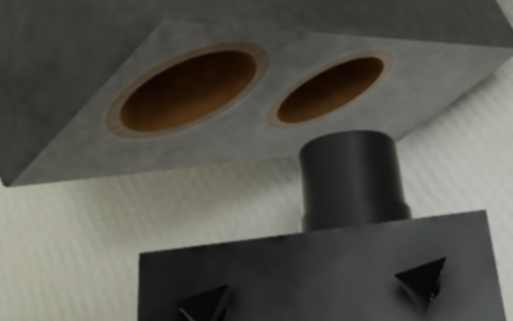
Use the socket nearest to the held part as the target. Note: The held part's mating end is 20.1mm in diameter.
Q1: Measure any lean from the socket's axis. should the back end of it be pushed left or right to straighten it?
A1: right
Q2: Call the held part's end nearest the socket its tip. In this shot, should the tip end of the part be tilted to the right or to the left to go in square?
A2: It should be tilted to the left.
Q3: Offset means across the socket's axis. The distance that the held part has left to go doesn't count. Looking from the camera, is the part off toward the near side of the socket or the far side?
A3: Near side
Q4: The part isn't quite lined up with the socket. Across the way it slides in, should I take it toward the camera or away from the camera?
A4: away
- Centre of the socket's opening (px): (331, 91)
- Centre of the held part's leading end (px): (346, 144)
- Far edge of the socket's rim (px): (339, 107)
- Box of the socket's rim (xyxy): [277, 56, 383, 122]
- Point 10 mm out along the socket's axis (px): (355, 137)
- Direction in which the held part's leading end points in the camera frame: [-0.12, -0.96, 0.25]
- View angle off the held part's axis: 73°
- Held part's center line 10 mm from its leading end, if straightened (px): (372, 193)
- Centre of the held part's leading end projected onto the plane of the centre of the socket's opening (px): (317, 89)
